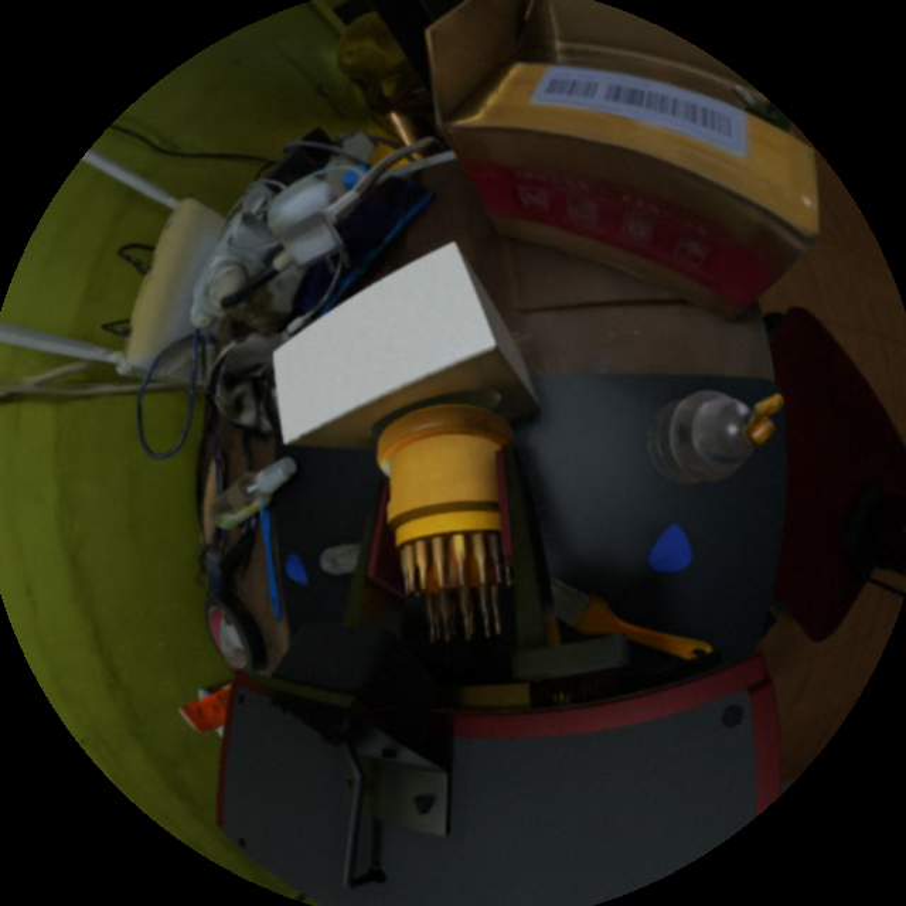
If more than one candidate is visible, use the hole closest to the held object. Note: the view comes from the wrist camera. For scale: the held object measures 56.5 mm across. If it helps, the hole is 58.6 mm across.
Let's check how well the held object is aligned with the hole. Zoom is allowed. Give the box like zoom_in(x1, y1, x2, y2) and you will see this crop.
zoom_in(220, 350, 620, 750)
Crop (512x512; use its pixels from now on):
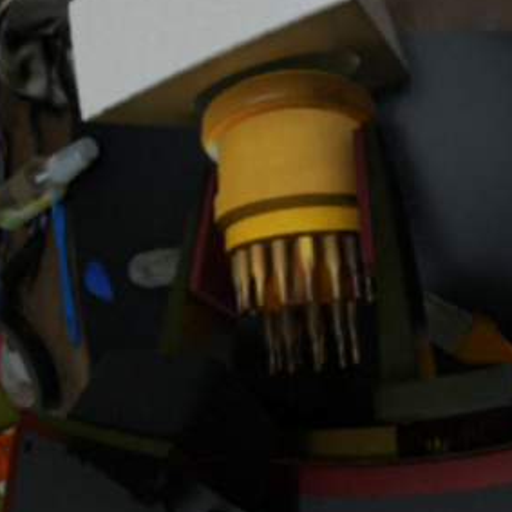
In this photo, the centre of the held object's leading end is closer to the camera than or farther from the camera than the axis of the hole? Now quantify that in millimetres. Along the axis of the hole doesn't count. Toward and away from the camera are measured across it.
Hard to tell from this view: somewhere between 5.0 mm closer and 6.0 mm farther. I'd look again from closer, or from another side.
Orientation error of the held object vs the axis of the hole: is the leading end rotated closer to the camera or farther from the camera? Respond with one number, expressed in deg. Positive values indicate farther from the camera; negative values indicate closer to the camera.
21
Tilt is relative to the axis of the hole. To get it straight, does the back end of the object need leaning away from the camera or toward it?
Away from the camera
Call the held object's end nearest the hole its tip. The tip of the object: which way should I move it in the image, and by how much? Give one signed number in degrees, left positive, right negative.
9°
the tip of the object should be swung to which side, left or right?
left
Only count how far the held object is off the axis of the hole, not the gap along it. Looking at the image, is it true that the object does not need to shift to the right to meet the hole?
Yes
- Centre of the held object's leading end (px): (288, 118)
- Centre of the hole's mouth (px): (275, 87)
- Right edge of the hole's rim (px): (358, 64)
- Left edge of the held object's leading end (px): (208, 130)
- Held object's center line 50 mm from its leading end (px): (304, 270)
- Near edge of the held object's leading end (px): (280, 67)
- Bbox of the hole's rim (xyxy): [190, 51, 359, 115]
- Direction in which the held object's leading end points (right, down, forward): [-0.10, -0.87, 0.48]
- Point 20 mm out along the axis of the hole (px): (291, 144)
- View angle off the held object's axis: 59°
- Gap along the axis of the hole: 11.5 mm
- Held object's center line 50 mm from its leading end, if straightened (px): (330, 264)
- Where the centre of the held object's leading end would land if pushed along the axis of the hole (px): (279, 85)
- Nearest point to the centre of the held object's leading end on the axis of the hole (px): (284, 119)
